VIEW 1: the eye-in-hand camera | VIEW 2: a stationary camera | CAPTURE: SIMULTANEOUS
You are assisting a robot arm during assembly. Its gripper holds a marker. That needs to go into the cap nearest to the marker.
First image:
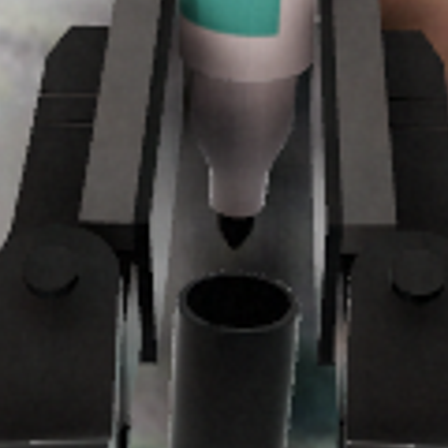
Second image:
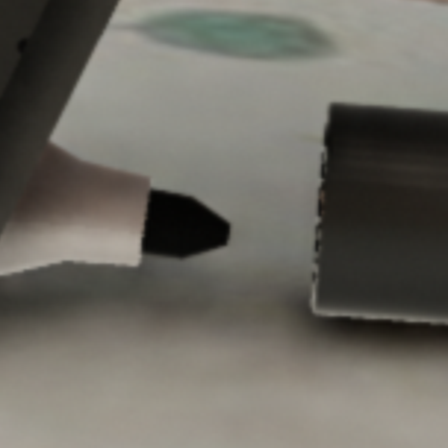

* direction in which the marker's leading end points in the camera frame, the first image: [-0.07, 0.92, 0.38]
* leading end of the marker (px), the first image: (234, 245)
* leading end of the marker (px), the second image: (229, 234)
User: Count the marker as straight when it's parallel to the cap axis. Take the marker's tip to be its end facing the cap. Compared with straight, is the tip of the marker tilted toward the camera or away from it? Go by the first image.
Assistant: The tip is tilted 5° away from the camera.
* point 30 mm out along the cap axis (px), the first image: (255, 72)
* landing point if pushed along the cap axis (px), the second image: (317, 240)
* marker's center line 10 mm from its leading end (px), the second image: (88, 212)
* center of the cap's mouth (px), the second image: (319, 207)
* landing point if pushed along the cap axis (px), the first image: (231, 291)
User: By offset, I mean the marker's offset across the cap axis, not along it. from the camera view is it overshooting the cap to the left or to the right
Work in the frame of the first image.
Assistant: to the left
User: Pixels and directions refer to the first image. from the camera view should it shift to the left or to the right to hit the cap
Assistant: to the right
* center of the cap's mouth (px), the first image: (238, 300)
